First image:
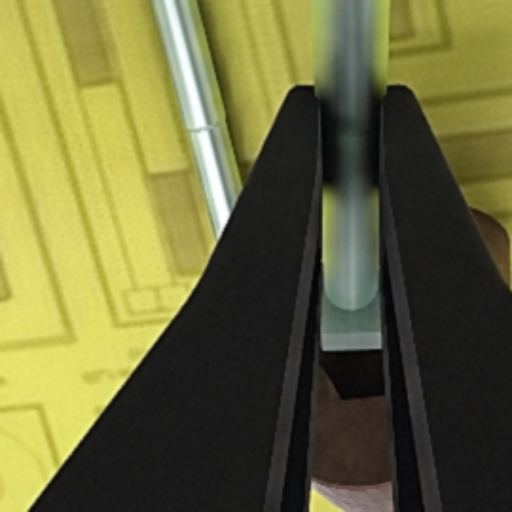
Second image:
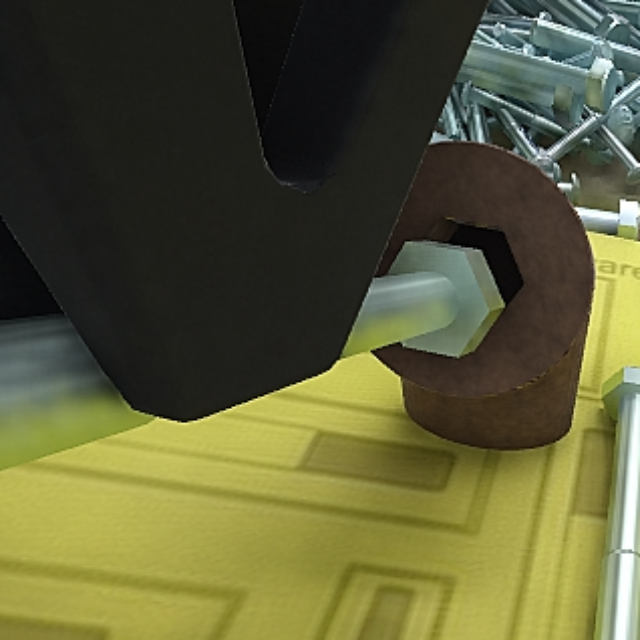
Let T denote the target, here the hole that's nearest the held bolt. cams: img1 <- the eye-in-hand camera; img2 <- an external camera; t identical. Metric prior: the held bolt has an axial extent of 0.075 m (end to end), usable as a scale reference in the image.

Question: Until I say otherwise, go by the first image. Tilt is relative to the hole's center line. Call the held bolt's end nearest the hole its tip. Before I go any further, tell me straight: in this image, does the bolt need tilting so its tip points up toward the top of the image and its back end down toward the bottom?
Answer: Yes

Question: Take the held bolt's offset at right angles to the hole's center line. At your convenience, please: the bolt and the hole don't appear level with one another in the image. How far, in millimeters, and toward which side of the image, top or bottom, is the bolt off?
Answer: Toward the top, 3 mm

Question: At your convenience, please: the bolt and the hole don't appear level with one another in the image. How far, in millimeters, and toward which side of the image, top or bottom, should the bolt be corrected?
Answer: Toward the bottom, 3 mm

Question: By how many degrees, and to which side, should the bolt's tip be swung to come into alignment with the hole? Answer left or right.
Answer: 14 degrees, right

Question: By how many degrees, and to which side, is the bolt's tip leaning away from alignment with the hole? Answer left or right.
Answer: 14 degrees, left

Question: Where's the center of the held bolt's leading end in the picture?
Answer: [351, 304]

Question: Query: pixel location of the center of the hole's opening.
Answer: [363, 341]

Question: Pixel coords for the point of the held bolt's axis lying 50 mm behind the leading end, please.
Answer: [350, 56]

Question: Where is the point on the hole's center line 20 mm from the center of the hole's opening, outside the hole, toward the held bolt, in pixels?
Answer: [324, 286]

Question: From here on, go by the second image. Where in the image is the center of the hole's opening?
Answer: [465, 273]

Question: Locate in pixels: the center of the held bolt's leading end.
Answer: [454, 295]

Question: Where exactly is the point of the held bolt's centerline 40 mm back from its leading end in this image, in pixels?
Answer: [149, 362]

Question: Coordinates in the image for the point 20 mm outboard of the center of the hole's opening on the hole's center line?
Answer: [422, 272]

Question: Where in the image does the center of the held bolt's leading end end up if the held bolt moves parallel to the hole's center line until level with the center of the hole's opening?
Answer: [464, 294]

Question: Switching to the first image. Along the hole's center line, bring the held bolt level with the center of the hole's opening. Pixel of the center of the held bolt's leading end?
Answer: [361, 320]

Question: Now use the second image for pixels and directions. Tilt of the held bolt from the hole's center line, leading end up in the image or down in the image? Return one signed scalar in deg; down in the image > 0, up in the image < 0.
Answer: -5

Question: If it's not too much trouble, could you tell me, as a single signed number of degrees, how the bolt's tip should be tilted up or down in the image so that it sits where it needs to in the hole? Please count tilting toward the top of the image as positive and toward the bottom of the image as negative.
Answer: -5°

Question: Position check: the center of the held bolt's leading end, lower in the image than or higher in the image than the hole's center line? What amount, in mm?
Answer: lower, 3 mm

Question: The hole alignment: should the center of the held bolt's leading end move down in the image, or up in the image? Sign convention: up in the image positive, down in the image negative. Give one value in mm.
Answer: 3
